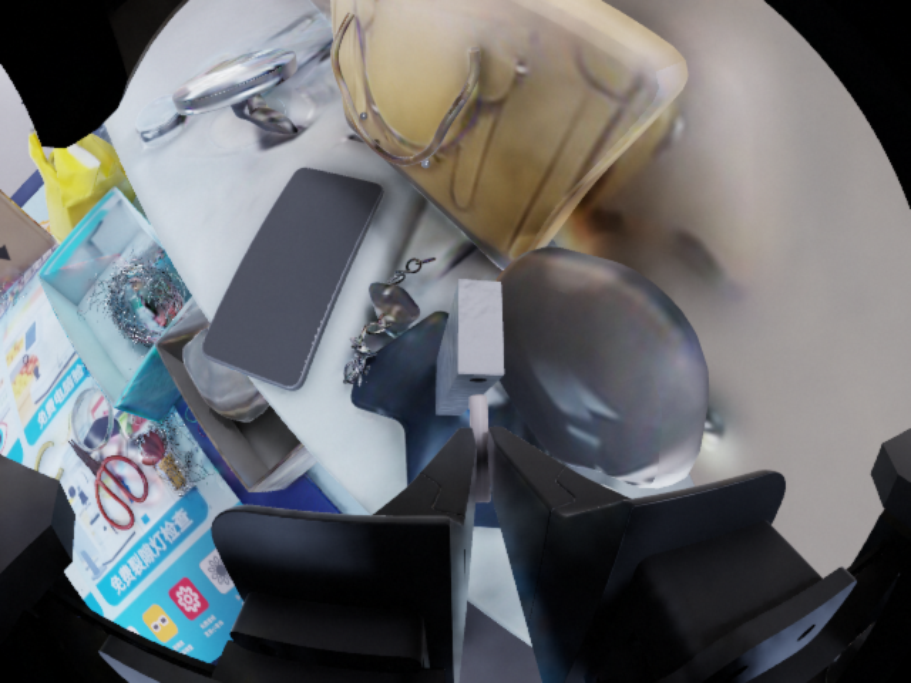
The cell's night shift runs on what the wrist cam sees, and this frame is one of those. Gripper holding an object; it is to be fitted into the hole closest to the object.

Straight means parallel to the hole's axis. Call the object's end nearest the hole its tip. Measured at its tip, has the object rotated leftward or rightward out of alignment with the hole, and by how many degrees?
Leftward, 1.7°
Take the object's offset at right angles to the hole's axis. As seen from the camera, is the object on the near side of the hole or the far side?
near
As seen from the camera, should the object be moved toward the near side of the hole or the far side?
far
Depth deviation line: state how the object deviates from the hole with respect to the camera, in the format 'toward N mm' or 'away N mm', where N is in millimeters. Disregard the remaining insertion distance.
toward 5.1 mm
